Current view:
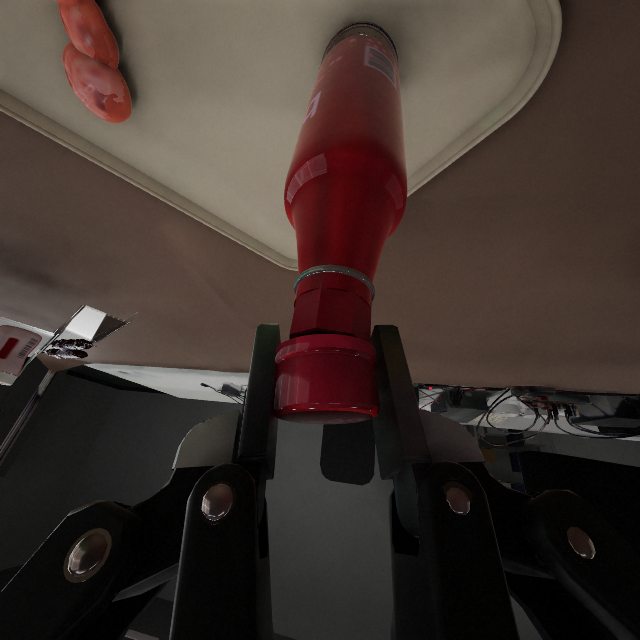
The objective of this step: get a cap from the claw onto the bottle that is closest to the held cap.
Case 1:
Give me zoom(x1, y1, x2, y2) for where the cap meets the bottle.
zoom(260, 270, 420, 430)
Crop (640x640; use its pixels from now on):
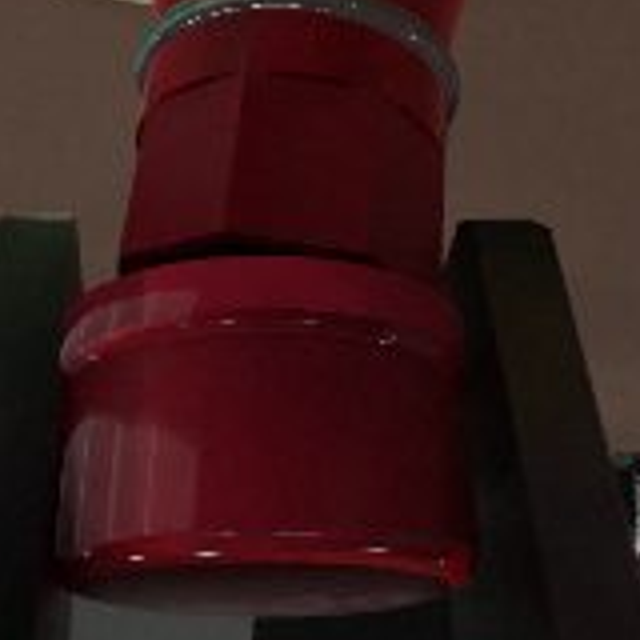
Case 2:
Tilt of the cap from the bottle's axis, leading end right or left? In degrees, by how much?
7.0° left
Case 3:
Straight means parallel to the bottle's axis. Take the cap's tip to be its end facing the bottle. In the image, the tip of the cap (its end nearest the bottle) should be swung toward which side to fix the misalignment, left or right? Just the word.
right
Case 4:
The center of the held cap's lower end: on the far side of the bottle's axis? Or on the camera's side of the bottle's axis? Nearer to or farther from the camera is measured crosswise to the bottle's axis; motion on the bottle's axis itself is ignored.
Far side
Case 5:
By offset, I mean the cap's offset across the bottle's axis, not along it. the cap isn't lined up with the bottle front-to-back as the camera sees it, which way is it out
back, away from the camera
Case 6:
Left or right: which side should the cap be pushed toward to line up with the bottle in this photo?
right
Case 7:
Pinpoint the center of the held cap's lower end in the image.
(259,340)
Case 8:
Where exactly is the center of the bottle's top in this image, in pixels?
(271,307)
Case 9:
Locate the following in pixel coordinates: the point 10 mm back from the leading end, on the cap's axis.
(260,478)
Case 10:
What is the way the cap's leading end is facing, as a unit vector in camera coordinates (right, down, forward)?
[0.00, -0.88, 0.47]
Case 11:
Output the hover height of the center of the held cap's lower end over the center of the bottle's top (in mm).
2
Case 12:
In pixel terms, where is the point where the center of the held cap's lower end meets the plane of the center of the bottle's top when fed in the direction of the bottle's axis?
(262,314)
